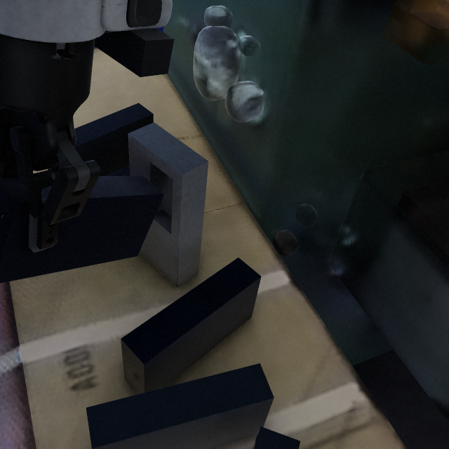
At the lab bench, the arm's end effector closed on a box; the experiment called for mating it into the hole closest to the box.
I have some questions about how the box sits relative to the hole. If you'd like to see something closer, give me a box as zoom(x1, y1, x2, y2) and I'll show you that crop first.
zoom(0, 130, 250, 380)
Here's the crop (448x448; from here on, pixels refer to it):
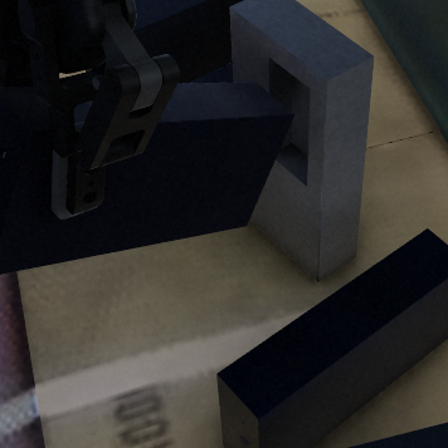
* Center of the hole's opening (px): (288, 124)
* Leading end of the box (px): (251, 155)
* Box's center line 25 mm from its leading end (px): (217, 158)
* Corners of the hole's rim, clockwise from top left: (268, 56), (310, 88), (307, 186), (269, 155)
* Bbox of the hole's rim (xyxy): [268, 56, 310, 186]
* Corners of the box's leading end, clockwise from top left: (255, 81), (295, 114), (247, 226), (211, 192)
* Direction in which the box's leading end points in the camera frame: [0.59, -0.09, 0.80]
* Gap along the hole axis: 33.1 mm
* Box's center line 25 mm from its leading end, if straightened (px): (214, 175)
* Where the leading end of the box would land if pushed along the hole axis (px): (296, 130)

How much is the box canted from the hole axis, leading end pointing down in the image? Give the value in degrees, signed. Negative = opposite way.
16

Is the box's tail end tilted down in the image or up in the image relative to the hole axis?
Up

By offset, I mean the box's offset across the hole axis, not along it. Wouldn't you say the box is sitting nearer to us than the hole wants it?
Yes

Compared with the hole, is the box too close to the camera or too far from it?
Too close

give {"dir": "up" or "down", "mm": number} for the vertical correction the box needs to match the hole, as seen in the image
{"dir": "up", "mm": 5.4}

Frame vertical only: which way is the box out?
Toward the bottom

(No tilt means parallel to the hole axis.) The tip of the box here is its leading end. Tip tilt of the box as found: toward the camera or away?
As found, the tip is tilted 21° away from the camera.

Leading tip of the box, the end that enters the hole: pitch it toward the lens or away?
Toward the lens
